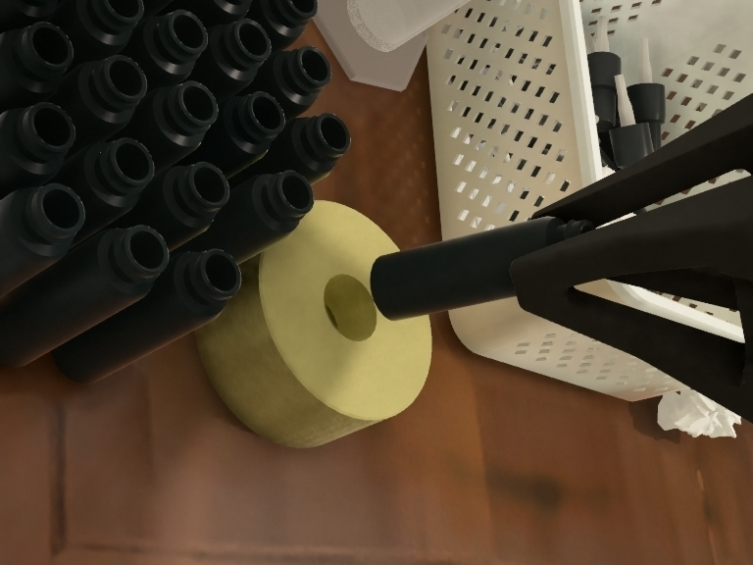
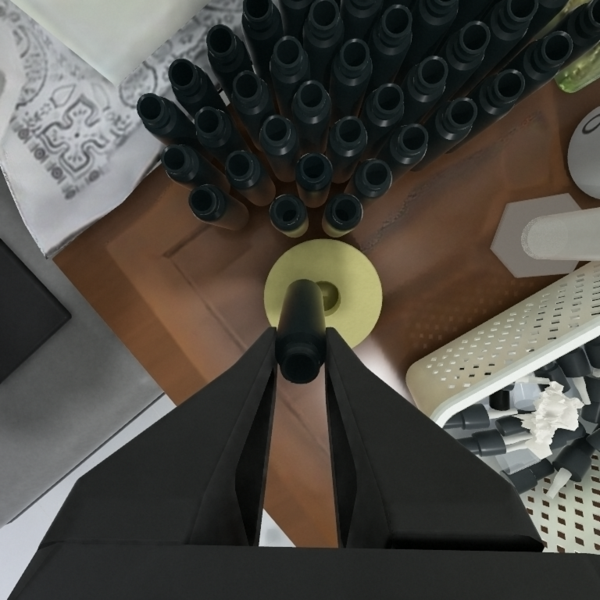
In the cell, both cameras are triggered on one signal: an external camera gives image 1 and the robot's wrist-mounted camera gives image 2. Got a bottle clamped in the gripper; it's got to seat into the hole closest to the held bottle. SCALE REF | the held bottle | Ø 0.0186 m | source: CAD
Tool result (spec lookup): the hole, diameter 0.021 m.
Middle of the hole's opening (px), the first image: (350, 307)
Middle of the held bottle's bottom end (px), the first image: (387, 288)
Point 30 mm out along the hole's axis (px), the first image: (421, 273)
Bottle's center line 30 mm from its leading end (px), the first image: (478, 268)
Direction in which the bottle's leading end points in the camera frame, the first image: [-0.81, 0.18, 0.56]
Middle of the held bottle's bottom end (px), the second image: (303, 296)
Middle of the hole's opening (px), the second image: (322, 299)
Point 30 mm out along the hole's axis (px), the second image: (324, 308)
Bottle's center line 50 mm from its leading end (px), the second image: (301, 346)
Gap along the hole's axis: 25.9 mm
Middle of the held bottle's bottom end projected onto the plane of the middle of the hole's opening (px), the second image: (305, 290)
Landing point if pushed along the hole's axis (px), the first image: (326, 318)
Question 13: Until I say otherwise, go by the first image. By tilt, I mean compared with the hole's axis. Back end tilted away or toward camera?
away
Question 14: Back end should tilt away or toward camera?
toward
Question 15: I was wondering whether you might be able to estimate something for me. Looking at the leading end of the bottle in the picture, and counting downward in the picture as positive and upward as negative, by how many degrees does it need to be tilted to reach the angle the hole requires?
+11.2°
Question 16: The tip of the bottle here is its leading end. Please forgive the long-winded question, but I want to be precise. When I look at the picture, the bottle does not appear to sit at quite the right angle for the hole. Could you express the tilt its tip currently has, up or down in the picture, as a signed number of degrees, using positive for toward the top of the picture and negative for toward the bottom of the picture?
+11.2°
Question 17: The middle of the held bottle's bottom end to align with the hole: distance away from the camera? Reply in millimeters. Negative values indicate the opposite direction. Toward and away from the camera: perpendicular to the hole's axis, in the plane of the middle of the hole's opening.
11.4
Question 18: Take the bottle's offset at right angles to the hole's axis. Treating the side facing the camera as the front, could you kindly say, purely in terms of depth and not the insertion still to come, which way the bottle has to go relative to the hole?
Toward the back
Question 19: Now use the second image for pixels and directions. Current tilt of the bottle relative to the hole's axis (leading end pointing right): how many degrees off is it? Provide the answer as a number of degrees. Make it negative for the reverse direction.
-0.7
